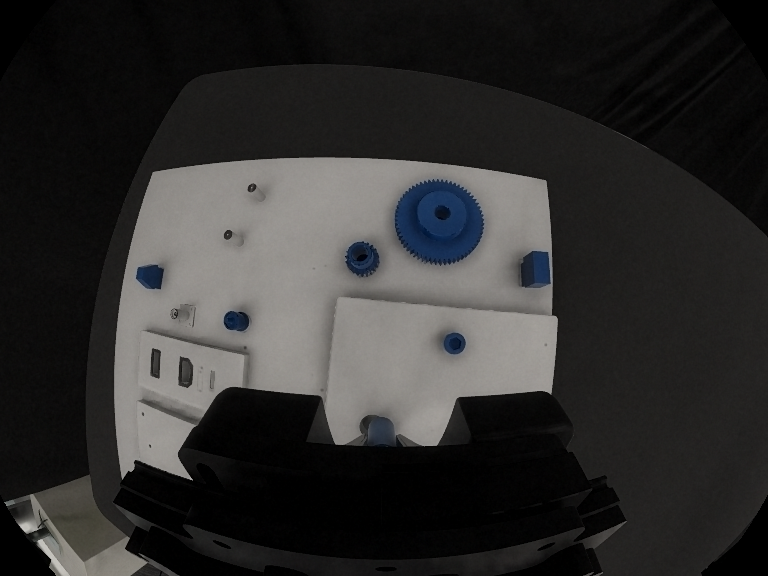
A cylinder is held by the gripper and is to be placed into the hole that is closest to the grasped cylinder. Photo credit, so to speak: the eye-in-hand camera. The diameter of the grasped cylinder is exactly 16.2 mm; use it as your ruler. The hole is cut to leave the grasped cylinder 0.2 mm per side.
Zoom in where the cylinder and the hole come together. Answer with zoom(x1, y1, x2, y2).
zoom(320, 370, 420, 470)
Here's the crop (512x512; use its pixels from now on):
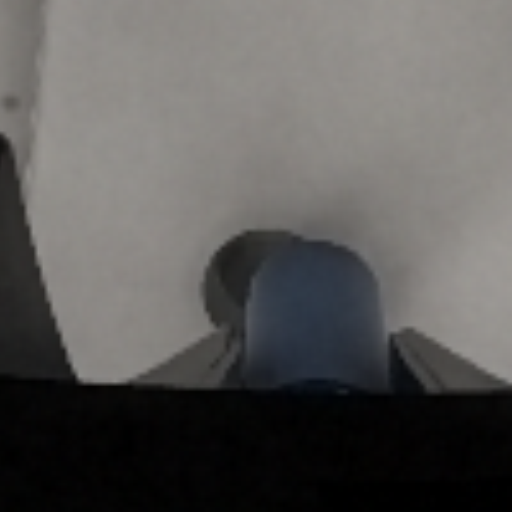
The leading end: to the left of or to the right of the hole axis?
right
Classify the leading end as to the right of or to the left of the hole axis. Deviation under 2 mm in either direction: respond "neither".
right
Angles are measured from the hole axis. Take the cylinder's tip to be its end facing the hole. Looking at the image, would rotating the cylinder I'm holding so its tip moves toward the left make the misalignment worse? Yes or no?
Yes
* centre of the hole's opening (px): (269, 292)
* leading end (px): (314, 300)
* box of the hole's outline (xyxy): [202, 229, 337, 354]
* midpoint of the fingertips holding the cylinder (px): (310, 359)
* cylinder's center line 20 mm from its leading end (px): (315, 353)
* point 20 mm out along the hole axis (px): (253, 343)
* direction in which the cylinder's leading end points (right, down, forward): [-0.01, 0.16, 0.99]
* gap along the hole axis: 2 mm
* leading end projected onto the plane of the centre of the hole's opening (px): (315, 295)
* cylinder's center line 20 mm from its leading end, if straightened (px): (303, 352)
